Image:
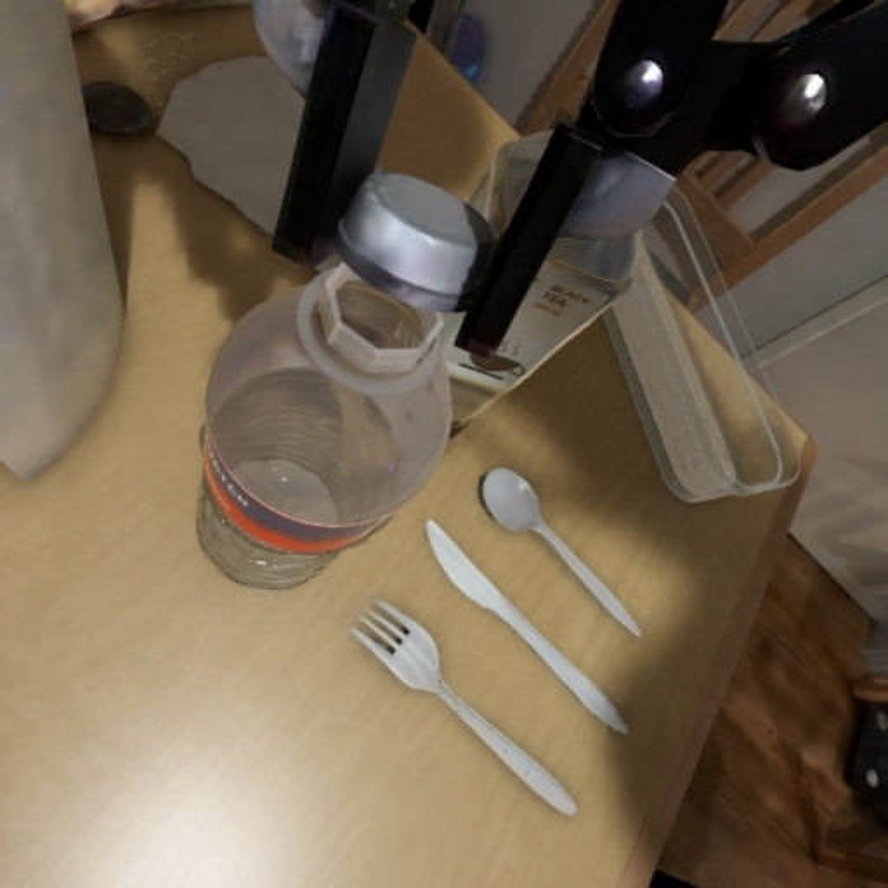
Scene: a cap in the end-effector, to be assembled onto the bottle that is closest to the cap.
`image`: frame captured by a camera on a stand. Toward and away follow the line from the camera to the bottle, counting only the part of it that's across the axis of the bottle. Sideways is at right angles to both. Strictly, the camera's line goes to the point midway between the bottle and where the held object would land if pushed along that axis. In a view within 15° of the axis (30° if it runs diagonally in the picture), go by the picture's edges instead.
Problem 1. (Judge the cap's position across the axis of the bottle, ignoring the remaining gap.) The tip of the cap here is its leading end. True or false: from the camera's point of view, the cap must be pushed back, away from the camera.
False
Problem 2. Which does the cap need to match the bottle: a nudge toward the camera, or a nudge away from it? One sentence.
It needs a nudge toward the camera.
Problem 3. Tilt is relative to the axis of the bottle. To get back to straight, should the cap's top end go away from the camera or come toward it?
Toward
